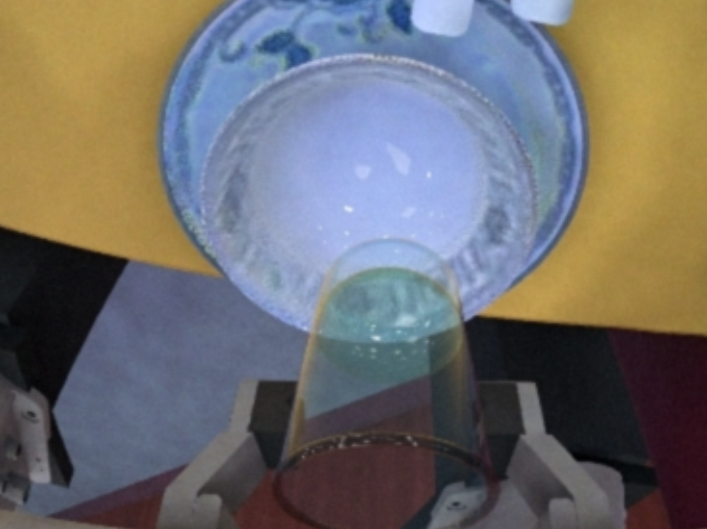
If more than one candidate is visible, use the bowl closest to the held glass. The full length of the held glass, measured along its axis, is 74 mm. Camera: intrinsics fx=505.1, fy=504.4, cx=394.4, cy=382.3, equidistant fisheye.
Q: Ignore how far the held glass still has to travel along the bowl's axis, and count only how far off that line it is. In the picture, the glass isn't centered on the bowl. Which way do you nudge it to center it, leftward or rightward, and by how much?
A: Leftward, 8 mm
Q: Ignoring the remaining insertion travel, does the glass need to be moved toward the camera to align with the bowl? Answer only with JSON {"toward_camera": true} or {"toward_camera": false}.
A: {"toward_camera": true}
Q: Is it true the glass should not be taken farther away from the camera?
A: Yes
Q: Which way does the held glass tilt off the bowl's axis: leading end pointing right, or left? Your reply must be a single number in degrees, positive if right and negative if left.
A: 0
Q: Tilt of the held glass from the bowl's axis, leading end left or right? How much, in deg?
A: 0°
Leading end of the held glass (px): (390, 287)
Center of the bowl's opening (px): (367, 224)
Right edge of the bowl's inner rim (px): (530, 236)
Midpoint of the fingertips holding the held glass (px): (387, 391)
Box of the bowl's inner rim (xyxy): [206, 63, 532, 339]
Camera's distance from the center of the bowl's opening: 16.8 cm
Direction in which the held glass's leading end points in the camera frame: [0.01, -0.77, 0.64]
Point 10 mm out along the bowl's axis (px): (366, 242)
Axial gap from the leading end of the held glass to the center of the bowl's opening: 19 mm
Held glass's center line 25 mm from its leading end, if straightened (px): (389, 345)
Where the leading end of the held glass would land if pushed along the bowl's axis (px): (390, 252)
